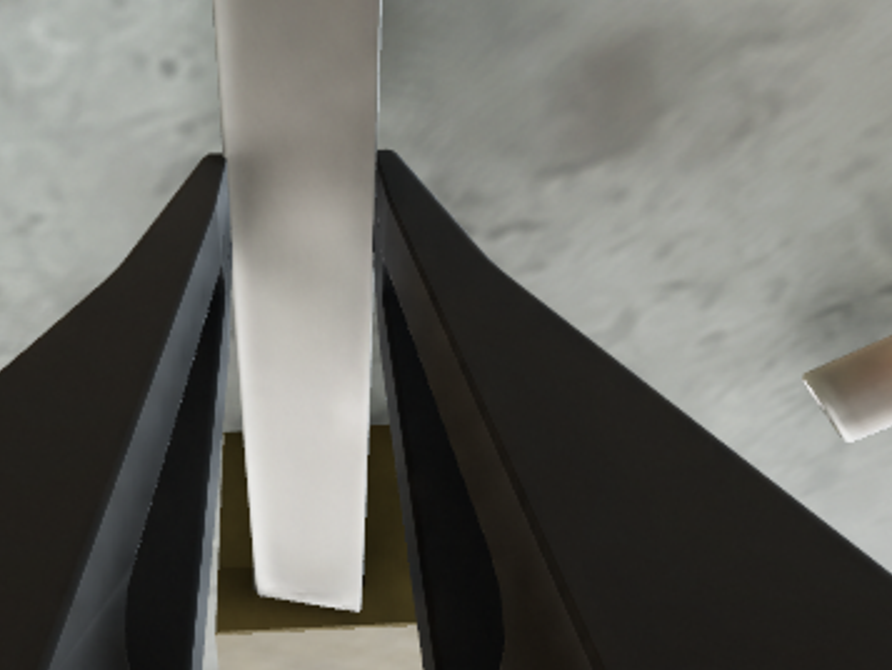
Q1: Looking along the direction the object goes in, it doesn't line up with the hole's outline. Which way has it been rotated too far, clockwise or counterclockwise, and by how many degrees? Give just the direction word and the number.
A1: clockwise 11
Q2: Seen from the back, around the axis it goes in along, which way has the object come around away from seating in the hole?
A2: Clockwise
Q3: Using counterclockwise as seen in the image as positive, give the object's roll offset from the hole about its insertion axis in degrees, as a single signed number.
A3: -11
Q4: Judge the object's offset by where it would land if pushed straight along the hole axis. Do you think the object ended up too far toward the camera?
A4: Yes
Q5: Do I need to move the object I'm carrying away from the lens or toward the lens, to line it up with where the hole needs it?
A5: I need to move it away from the lens.
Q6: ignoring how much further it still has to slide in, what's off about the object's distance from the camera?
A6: it's too close
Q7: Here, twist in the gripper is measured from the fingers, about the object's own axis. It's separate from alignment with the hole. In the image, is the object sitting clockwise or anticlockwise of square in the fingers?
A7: clockwise
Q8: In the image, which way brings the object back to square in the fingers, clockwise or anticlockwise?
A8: anticlockwise
